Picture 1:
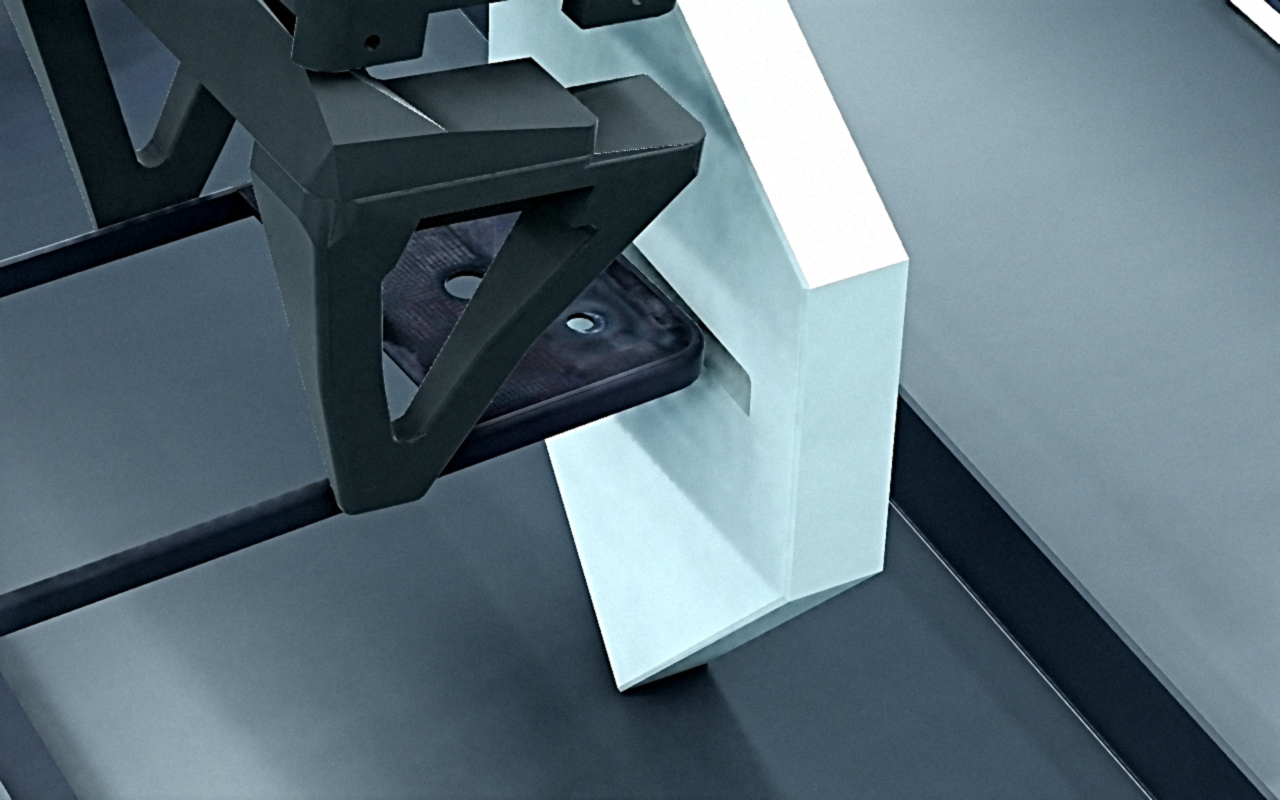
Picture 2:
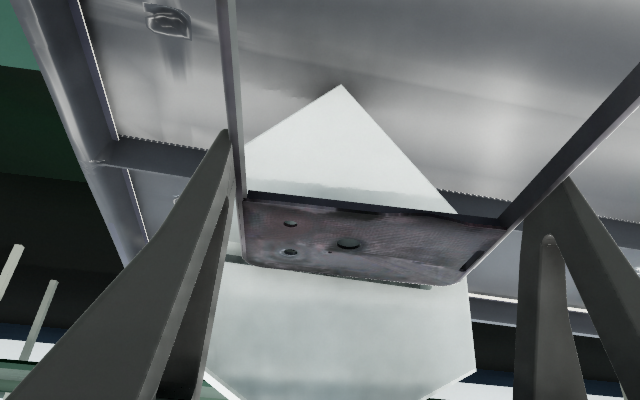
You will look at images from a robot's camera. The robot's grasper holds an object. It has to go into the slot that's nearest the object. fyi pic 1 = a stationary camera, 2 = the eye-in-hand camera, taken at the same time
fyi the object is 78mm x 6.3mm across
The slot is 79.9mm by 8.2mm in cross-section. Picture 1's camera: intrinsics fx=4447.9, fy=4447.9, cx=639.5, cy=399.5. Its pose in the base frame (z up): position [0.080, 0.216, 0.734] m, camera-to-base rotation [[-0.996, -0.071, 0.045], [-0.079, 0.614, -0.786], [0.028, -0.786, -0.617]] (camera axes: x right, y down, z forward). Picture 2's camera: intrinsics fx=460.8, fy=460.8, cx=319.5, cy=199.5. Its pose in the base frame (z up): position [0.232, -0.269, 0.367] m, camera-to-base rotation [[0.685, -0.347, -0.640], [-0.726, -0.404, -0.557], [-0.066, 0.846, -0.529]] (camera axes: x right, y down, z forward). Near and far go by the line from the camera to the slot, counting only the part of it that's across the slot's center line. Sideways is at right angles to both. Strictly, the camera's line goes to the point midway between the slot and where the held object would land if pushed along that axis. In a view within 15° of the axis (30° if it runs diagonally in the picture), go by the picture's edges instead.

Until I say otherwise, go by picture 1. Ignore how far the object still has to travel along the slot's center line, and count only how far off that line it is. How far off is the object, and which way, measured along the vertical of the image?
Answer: 6.1 mm toward the top
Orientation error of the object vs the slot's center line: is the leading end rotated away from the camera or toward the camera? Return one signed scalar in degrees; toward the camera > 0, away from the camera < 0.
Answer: -4
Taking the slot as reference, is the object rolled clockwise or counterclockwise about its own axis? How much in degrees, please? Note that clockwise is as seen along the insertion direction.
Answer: 0 degrees
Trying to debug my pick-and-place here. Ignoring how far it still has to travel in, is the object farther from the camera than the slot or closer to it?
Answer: Farther
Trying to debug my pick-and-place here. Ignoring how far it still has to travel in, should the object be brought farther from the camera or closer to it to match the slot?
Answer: Closer
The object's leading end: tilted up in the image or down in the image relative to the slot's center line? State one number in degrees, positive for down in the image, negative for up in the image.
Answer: -2
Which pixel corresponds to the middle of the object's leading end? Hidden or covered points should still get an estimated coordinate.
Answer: [593, 236]
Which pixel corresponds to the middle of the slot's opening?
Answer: [633, 263]
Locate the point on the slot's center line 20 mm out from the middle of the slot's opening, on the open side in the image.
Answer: [525, 295]
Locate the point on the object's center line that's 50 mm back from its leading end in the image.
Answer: [331, 325]
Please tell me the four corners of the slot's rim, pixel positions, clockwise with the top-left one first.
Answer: [524, 118], [751, 377], [749, 417], [523, 158]
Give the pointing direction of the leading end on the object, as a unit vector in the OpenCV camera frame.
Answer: [0.84, -0.30, 0.45]
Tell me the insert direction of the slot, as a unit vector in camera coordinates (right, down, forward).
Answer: [0.88, -0.27, 0.39]
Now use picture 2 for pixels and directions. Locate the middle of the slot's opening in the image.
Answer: [329, 266]
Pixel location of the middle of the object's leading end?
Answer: [350, 270]
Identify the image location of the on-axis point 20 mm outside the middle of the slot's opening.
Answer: [341, 242]
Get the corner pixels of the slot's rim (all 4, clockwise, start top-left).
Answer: [223, 240], [431, 270], [432, 290], [219, 261]
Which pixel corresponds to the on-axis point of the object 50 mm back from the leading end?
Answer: [379, 200]
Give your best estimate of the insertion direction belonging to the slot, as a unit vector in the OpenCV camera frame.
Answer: [-0.19, 0.51, 0.84]
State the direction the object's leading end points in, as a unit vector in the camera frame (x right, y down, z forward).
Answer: [-0.10, 0.51, 0.85]
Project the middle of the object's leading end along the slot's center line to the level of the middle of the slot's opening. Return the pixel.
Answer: [347, 274]
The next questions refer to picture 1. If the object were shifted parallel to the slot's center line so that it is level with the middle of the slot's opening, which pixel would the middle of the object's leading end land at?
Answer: [614, 230]
